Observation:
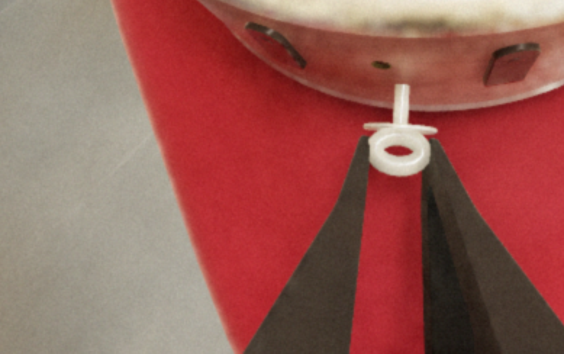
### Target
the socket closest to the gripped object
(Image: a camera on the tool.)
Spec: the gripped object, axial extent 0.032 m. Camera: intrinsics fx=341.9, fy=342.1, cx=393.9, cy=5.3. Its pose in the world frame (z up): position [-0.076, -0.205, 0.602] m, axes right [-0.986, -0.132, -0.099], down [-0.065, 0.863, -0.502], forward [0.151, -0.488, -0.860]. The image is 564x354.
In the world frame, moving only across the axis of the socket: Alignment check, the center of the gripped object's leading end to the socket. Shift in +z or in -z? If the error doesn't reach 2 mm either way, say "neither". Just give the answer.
+z

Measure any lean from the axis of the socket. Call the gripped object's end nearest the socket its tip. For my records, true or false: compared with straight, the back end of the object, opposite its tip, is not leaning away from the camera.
False

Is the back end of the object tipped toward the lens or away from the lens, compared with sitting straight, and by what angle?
Away from the lens, 6°

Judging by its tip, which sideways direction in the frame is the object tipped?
Left

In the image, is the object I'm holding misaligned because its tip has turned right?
No

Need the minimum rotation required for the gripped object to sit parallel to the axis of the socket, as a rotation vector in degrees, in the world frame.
[6, 0, -3]

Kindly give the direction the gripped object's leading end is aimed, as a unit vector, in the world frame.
[0.06, -0.99, 0.11]

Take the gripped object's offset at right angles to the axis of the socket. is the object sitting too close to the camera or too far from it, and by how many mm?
too far from the camera, 8.9 mm

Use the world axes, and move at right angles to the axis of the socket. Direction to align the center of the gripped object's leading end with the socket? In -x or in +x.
+x

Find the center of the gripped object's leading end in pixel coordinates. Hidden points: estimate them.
(402, 85)

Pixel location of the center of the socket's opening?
(381, 65)

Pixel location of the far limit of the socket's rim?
(381, 68)

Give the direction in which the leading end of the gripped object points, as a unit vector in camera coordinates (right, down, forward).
[0.06, -0.91, 0.40]

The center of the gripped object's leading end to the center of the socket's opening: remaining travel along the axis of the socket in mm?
3.5 mm

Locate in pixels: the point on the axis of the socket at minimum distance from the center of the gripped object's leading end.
(379, 75)

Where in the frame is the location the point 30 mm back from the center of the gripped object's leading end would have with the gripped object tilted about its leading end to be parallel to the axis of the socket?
(391, 170)

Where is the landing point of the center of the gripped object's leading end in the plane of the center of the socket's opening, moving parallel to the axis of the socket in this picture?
(403, 76)
